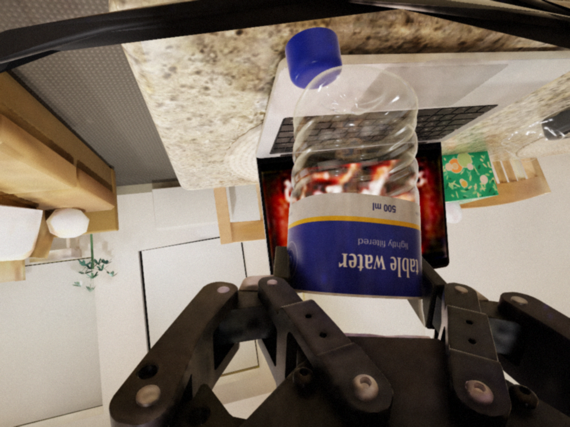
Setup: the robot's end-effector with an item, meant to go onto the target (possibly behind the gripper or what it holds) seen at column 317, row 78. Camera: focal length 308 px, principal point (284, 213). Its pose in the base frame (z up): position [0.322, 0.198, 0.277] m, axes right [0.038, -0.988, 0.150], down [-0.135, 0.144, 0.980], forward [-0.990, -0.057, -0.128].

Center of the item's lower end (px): (352, 94)
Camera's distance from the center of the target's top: 19.4 cm
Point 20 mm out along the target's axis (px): (322, 111)
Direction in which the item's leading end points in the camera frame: [0.06, -0.98, 0.20]
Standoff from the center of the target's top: 14.3 mm
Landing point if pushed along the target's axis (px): (347, 70)
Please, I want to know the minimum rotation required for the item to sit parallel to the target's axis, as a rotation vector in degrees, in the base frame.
[12, -3, 0]
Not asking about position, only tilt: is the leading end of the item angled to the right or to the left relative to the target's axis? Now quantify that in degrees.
11° right
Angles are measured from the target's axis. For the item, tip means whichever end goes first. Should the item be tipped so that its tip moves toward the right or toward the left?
Its tip should move toward the left.
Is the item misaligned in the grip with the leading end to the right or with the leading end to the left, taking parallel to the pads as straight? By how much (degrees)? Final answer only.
1° right
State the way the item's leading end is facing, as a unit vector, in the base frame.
[-0.06, -0.21, -0.98]
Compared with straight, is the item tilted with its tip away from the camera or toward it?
It's tilted with its tip away from the camera.
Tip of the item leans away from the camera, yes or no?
Yes
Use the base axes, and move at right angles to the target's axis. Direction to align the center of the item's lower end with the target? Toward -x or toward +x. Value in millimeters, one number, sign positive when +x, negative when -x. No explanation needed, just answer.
-4.1
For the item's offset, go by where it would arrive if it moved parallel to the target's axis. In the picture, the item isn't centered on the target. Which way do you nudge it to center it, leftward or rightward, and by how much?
Leftward, 17.4 mm
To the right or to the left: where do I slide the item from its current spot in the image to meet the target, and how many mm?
To the left, 17.4 mm
